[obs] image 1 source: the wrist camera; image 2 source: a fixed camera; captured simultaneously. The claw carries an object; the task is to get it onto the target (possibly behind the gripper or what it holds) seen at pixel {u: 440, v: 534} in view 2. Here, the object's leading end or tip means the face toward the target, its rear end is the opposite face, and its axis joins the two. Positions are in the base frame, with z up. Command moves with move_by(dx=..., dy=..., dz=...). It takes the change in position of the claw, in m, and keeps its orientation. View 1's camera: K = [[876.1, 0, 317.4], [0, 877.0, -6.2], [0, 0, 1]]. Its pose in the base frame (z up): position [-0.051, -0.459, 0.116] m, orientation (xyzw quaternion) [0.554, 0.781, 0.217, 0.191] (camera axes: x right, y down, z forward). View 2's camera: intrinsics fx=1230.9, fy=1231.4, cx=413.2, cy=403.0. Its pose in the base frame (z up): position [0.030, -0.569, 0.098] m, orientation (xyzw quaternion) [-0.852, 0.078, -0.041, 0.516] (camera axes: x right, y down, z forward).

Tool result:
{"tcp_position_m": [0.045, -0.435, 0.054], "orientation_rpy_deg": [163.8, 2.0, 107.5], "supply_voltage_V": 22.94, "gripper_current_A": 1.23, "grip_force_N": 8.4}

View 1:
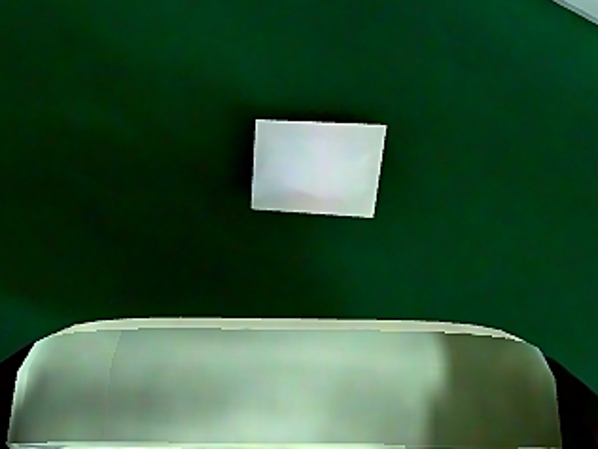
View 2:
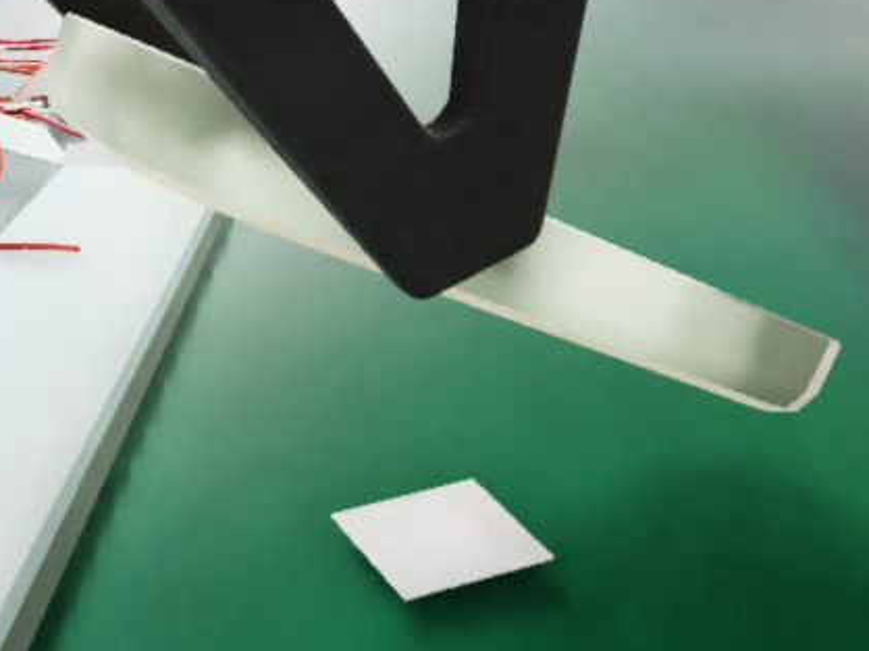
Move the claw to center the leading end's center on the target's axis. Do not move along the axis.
move_by(dx=0.000, dy=0.002, dz=0.000)
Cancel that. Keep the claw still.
move_by(dx=0.000, dy=0.000, dz=0.000)
